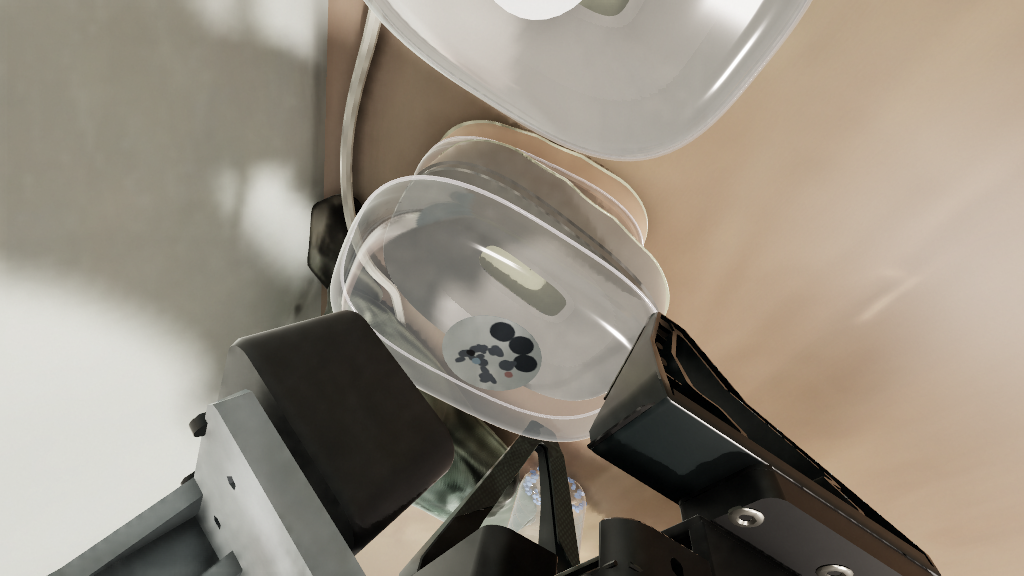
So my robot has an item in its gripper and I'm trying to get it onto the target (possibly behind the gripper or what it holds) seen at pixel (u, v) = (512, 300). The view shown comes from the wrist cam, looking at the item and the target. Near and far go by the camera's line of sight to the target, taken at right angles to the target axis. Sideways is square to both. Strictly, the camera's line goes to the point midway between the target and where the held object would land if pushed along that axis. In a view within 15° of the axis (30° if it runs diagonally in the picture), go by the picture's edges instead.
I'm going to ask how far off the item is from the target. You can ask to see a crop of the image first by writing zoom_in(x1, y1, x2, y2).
zoom_in(210, 40, 730, 560)
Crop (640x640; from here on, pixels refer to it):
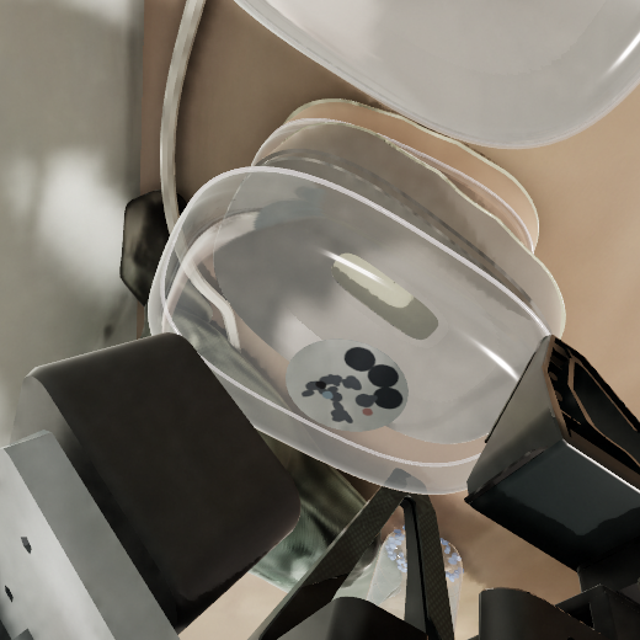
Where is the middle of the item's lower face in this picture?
[357, 343]
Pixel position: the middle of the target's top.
[371, 321]
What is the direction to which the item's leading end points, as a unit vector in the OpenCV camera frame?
[0.14, -0.55, 0.83]
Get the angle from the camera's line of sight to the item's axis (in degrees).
39.4 degrees
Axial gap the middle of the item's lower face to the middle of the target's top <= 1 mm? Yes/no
No
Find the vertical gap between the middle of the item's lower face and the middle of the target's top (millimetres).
17.0 mm
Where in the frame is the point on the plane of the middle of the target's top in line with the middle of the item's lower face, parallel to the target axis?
[372, 317]
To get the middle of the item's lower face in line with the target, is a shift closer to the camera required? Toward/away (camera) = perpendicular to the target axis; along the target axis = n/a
No
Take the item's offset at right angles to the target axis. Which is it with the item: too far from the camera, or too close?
Too close to the camera, 1.7 mm.
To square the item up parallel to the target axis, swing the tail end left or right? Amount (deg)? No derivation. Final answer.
Left, 8.9 degrees
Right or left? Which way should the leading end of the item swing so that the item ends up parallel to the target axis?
Right
